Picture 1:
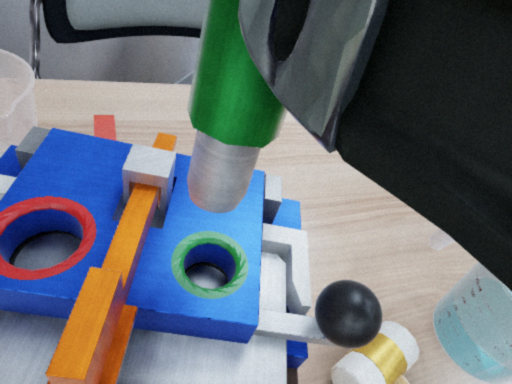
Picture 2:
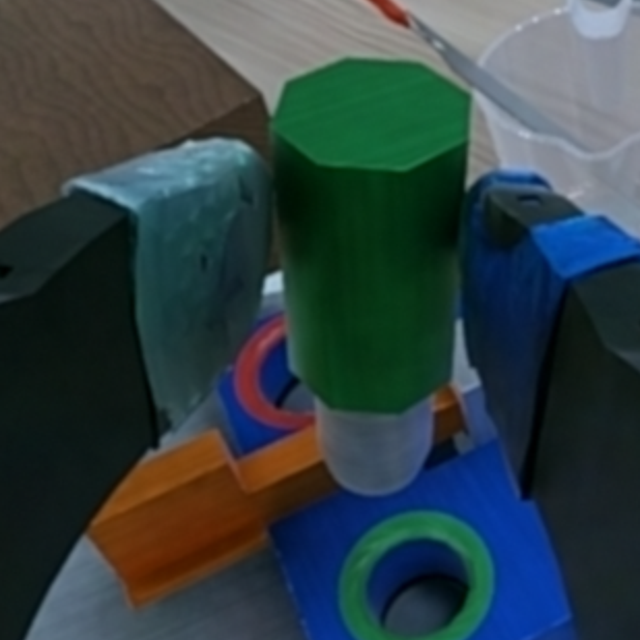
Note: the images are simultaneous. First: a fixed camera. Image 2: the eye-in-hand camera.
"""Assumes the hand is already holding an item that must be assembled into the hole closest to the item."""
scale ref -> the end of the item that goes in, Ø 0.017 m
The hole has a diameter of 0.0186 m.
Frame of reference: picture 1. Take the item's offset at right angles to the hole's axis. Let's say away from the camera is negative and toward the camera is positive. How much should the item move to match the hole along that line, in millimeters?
+0.9 mm

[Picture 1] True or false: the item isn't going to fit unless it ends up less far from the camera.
True

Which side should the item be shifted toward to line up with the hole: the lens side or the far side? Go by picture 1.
the lens side

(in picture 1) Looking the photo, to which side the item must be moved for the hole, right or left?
Right

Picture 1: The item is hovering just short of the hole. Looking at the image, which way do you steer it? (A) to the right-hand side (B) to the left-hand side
A

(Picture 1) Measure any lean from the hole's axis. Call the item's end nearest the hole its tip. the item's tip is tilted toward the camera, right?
yes
